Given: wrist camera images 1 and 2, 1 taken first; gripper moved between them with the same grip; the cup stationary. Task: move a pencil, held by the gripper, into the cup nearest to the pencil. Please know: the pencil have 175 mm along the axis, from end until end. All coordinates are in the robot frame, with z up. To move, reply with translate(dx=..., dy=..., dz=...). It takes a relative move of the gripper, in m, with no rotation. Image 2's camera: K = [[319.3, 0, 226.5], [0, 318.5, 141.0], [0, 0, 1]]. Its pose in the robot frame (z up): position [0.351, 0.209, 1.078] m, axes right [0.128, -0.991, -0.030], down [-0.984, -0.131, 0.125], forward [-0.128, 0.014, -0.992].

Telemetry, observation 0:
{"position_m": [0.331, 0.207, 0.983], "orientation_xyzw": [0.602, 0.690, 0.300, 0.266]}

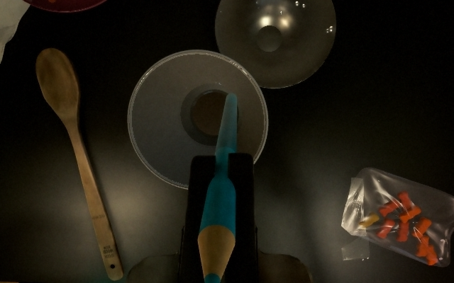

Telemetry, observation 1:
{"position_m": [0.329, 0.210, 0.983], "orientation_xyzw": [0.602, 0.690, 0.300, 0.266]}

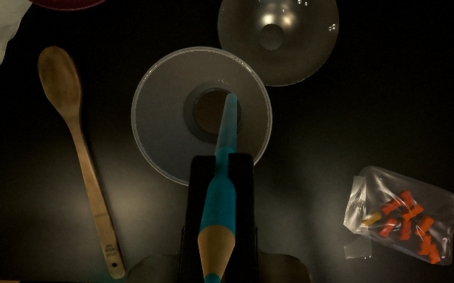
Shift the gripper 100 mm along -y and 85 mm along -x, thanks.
translate(dx=-0.085, dy=-0.100, dz=0.000)
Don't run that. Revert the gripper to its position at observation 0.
translate(dx=0.002, dy=-0.003, dz=0.000)
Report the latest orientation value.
[0.602, 0.690, 0.300, 0.266]
